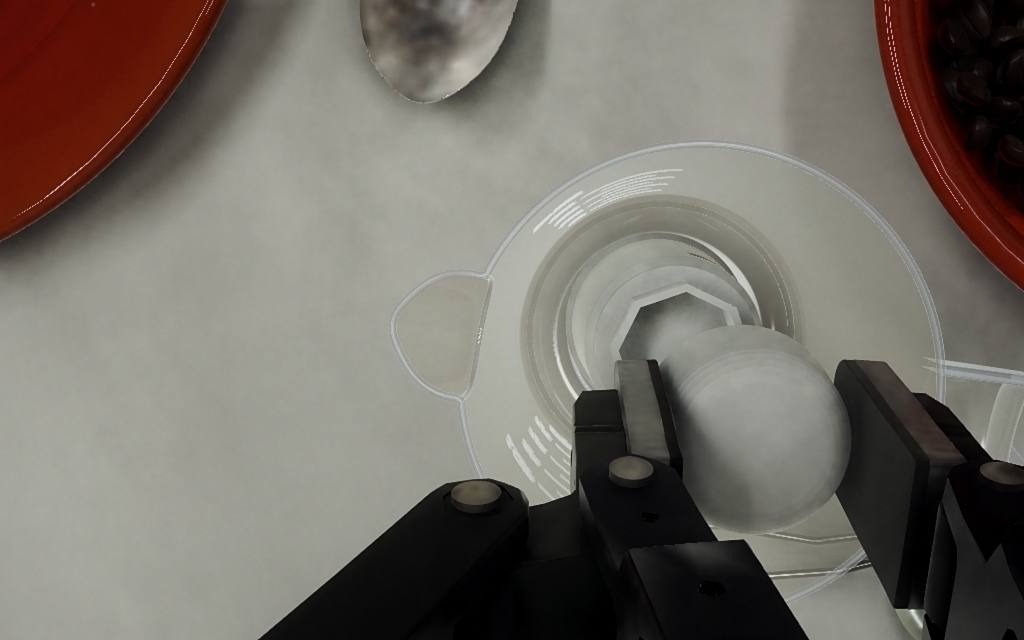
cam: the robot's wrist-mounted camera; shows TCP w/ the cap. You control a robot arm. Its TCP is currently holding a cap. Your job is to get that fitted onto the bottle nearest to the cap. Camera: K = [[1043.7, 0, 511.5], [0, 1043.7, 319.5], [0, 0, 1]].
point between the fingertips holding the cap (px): x=739, y=417
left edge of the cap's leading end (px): x=639, y=422
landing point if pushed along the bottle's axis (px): x=718, y=397
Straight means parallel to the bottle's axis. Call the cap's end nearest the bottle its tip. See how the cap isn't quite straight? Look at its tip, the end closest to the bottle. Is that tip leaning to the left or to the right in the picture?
Left
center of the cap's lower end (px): x=738, y=422
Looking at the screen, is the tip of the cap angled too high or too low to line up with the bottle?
Too high
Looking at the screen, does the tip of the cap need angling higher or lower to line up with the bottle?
Lower
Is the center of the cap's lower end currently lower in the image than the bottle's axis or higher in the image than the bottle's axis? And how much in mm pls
8.0 mm lower
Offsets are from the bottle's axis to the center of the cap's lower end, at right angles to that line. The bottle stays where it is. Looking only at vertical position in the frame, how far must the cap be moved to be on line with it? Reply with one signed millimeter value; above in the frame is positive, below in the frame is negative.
+8.0 mm
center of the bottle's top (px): x=681, y=354
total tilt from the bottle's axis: 3°
